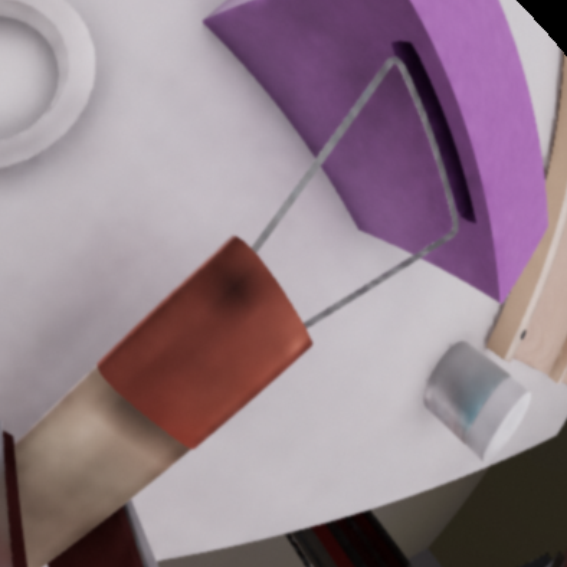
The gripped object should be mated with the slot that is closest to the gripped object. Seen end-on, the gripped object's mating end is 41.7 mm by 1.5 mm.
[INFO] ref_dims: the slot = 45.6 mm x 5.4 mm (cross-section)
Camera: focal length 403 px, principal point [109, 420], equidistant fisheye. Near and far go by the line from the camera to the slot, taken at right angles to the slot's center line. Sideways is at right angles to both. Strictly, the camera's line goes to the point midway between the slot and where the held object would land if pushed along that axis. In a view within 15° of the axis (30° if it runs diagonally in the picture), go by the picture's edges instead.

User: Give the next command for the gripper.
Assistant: Tilt the gripped object's back end 6 degrees to the right and 3 degrees further from the camera, pivoting on its leading end. Turn it 3 degrees clockwise, as seen from its back end. Then guide it straight in.
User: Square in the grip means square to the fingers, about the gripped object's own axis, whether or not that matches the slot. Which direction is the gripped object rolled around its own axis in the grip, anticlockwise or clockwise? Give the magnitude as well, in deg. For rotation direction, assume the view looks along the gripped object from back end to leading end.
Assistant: Anticlockwise, 1 degree
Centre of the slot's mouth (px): [444, 141]
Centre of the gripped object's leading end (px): [437, 148]
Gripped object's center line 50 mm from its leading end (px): [272, 301]
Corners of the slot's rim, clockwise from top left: [387, 40], [411, 40], [476, 224], [458, 217]
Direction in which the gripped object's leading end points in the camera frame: [0.70, -0.64, -0.31]
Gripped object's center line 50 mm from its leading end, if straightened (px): [292, 325]
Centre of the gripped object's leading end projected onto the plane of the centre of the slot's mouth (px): [442, 141]
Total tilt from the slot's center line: 7 degrees
